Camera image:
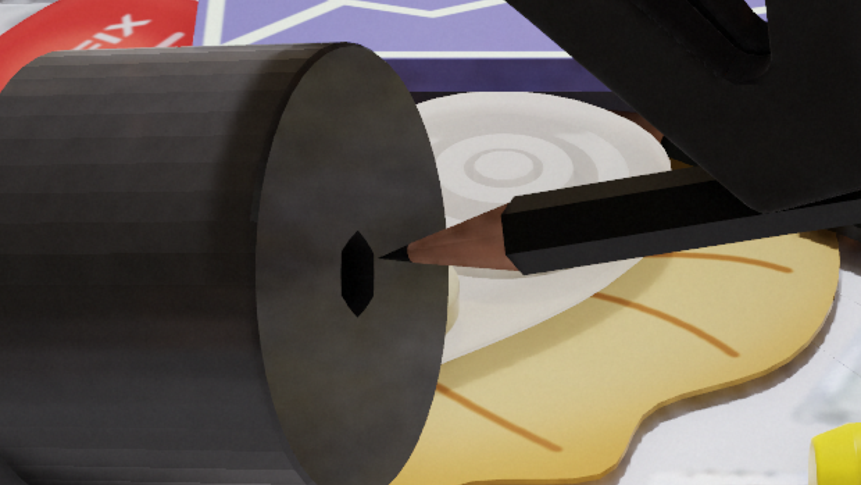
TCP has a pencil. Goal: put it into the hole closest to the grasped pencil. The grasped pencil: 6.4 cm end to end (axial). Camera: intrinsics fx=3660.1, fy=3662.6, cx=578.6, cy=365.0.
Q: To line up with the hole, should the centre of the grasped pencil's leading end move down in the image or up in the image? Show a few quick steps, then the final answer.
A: Leading end at (377, 258), hole at (357, 274)
Gap along the axis ≈ 2.7 mm
Pushed straight in, it lands at (353, 258)
Its miss has a component of 15.4 px up in the image
Scale that way ≈ 9.91 px/mm
Offset = 15.4 / 9.91 = 1.6 mm
Answer: down

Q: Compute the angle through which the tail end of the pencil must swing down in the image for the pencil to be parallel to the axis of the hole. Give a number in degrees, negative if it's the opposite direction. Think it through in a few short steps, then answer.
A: Leading end at (377, 258)
30 mm back along its center line: (646, 215)
If it were straight, that would be at (656, 256)
The difference has a component of 41.4 px up in the image
At about 10.28 px/mm, that's 41.4 / 10.28 = 4.0 mm
Its tail end leans asin(4.0 / 30) = 8° that way, so its leading end points down in the image
Answer: +8

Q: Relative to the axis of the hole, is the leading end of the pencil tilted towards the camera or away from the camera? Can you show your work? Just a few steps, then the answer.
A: If it were straight, the pencil would be seen about 65° from end-on
It's seen about 62° from end-on
Its tail end leans 65 - 62 = 3° towards the camera, so its leading end points away from the camera
Answer: away

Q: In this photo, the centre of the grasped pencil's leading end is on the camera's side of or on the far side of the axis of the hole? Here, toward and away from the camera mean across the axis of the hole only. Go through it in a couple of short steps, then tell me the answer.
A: Leading end at (377, 258), hole at (357, 274)
Gap along the axis ≈ 2.7 mm
Pushed straight in, it lands at (353, 258)
Its miss has a component of 4.3 px towards the camera
Scale that way ≈ 4.21 px/mm
Offset = 4.3 / 4.21 = 1.0 mm
Answer: camera's side

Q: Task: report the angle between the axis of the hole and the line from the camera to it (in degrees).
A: 65

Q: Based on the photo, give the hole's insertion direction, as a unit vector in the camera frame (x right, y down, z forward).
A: [-0.93, -0.01, 0.37]
